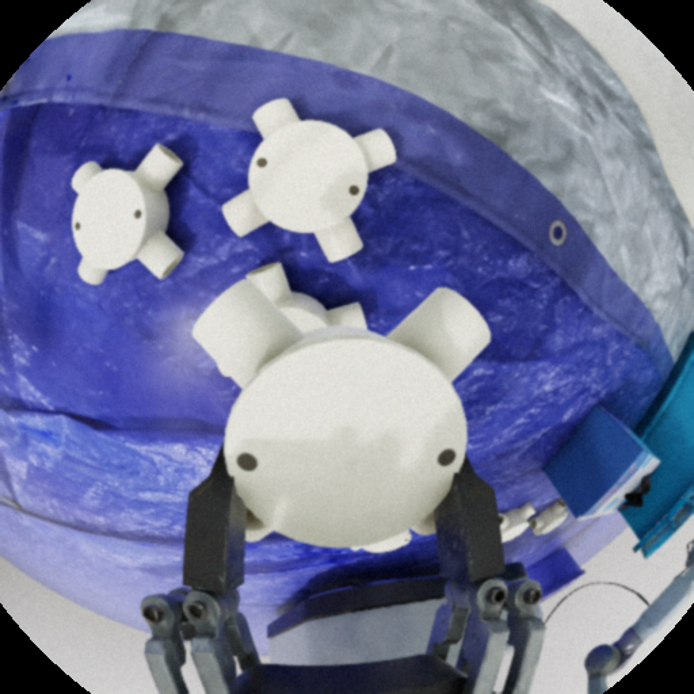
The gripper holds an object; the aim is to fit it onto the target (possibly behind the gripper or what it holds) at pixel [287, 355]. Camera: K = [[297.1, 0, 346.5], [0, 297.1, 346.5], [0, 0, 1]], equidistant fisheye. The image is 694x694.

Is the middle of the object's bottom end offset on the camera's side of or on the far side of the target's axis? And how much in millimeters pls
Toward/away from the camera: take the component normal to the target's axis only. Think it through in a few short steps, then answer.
Leading end at [339, 413], target at [287, 355]
Gap along the axis ≈ 85.2 mm
Pushed straight on, it lands at [326, 324]
Its miss has a component of 30.7 px towards the camera
Scale that way ≈ 1.43 px/mm
Offset = 30.7 / 1.43 = 21.5 mm
So: camera's side, 21.5 mm
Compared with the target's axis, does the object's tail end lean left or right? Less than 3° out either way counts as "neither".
neither
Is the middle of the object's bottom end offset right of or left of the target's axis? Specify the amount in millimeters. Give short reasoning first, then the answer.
Leading end at [339, 413], target at [287, 355]
Gap along the axis ≈ 85.2 mm
Pushed straight on, it lands at [326, 324]
Its miss has a component of 38.1 px right
Scale that way ≈ 1.58 px/mm
Offset = 38.1 / 1.58 = 24.1 mm
So: right, 24.1 mm
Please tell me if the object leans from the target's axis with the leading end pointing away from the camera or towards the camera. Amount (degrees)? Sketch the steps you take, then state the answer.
If it were straight, the object would be seen about 40° from end-on
It's seen about 22° from end-on
Its tail end leans 40 - 22 = 18° towards the camera, so its leading end points away from the camera
So: away, 18°
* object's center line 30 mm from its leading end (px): [348, 453]
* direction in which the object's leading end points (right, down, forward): [-0.10, -0.16, 0.98]
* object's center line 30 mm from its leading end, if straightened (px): [349, 476]
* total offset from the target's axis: 32.3 mm
